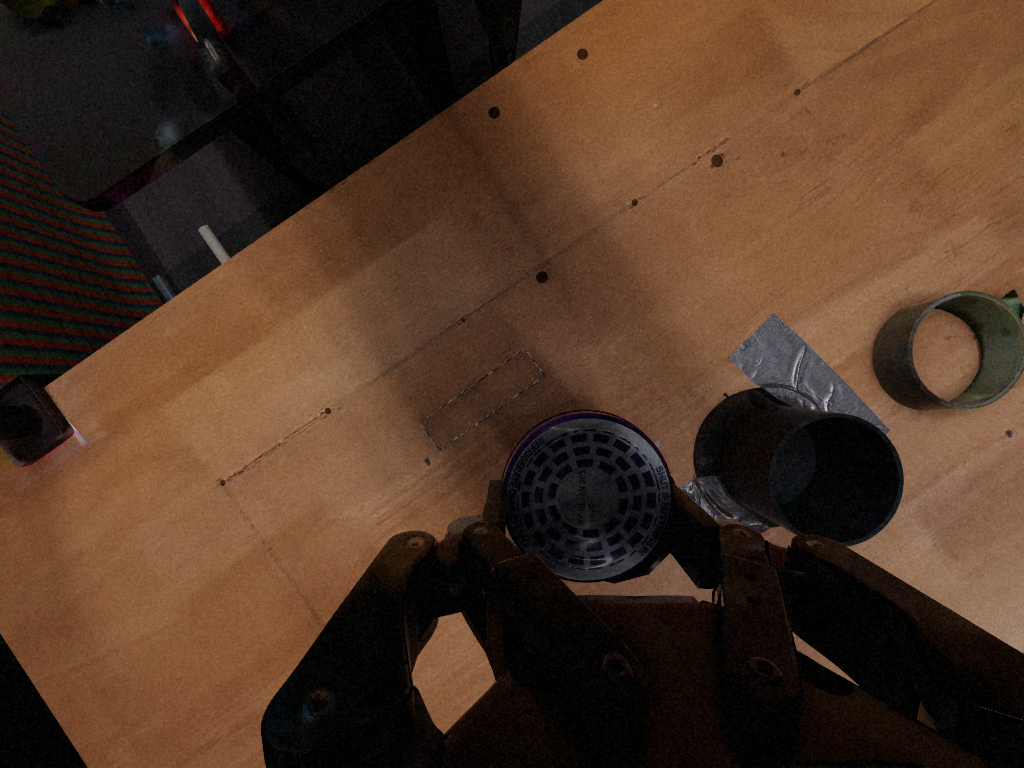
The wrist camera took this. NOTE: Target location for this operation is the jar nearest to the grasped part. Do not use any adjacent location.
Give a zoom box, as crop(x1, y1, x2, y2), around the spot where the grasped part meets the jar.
crop(410, 260, 770, 620)
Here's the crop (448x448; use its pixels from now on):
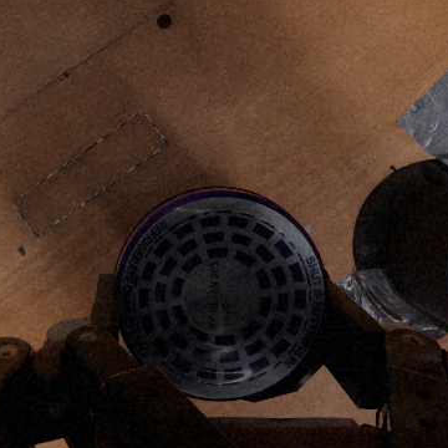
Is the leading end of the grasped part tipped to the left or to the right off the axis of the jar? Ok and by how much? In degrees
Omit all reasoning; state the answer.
Left, 2°
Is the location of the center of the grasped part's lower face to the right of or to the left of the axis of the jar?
Left
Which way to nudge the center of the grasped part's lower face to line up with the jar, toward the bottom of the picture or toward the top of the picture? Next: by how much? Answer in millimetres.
Down, 13.6 mm
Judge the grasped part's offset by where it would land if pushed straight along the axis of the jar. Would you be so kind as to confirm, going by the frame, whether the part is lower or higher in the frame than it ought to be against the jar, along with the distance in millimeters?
Higher, 13.6 mm
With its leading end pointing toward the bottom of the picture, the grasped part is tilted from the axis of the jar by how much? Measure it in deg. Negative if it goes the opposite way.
-3
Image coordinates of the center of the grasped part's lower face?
[216, 288]
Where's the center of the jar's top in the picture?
[252, 316]
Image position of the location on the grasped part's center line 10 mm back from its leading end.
[222, 299]
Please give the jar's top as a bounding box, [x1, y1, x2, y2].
[167, 231, 339, 401]
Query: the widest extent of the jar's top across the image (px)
173 px
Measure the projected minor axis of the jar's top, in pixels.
168 px
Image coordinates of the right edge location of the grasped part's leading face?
[319, 287]
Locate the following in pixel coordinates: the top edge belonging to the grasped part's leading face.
[217, 185]
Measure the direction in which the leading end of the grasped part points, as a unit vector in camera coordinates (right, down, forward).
[-0.01, -0.05, 1.00]
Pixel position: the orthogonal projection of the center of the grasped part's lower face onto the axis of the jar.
[262, 330]
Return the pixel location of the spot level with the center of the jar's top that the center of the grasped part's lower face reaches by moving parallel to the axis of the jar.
[209, 277]
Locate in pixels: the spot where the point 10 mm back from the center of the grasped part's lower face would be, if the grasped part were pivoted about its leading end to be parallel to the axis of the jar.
[221, 297]
